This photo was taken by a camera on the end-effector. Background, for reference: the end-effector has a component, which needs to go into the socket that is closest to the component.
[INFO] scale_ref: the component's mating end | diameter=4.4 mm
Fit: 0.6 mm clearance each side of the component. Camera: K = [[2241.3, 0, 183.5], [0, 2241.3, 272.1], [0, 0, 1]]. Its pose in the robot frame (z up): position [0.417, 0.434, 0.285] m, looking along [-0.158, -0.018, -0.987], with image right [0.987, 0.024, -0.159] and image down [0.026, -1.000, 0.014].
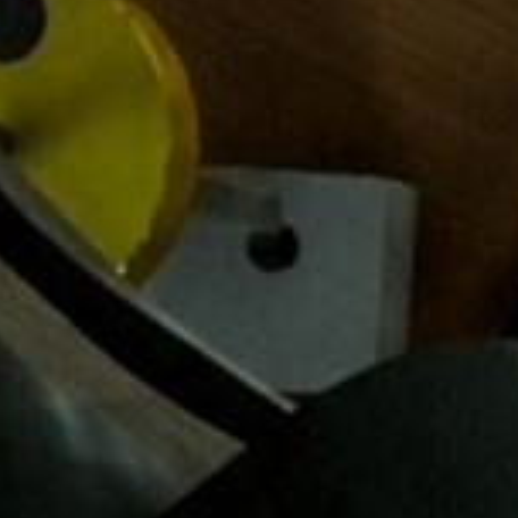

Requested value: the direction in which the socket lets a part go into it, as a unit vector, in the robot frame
[0.00, 0.00, -1.00]
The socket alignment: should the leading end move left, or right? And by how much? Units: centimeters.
Left, 0.05 cm
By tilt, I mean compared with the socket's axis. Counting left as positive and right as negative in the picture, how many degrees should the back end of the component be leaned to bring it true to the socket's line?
-13°
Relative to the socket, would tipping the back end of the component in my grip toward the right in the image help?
Yes
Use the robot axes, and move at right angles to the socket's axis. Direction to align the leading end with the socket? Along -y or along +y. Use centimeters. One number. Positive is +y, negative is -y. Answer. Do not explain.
-0.35
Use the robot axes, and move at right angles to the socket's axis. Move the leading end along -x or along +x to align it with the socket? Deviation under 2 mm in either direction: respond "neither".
neither
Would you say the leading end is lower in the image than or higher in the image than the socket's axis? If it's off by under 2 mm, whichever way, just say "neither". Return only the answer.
Higher
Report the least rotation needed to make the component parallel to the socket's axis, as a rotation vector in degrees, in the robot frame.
[4, 13, 0]
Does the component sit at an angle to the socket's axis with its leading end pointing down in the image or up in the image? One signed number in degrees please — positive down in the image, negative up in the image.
4
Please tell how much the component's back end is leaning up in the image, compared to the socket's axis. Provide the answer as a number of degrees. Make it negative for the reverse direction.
4
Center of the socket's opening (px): (272, 246)
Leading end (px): (275, 213)
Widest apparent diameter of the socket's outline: 53 px
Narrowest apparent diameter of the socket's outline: 52 px
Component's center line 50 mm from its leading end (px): (71, 164)
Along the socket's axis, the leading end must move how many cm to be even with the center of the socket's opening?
Hard to tell when looking along the axis: about 0.00 to 2.30 cm. A side view would help.
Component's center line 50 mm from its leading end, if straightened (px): (203, 206)
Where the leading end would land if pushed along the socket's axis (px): (277, 213)
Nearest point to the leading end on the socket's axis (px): (270, 246)
